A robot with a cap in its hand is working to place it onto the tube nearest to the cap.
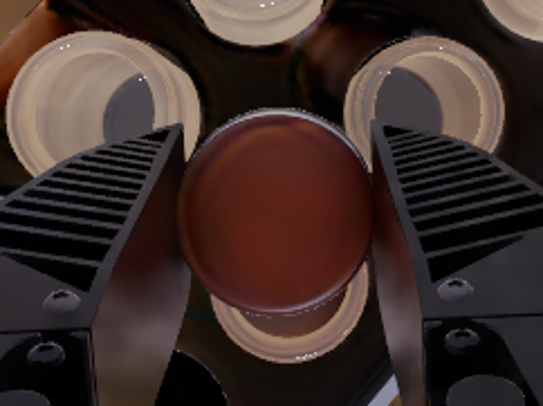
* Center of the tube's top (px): (289,285)
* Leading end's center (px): (278,204)
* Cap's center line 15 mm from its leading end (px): (275,215)
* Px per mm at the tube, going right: 5.9
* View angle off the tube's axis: 6°
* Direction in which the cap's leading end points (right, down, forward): [-0.06, 0.06, 1.00]

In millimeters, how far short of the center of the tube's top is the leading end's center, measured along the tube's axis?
Unclear from nearly end-on: about 10 to 32 mm. A look from the side would help.
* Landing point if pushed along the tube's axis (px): (278,200)

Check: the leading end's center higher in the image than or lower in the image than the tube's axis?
Higher

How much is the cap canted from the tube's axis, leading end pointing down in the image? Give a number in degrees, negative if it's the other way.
-3

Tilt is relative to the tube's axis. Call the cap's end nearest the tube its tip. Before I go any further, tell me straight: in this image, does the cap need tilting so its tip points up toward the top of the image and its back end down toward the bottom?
No
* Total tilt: 4°
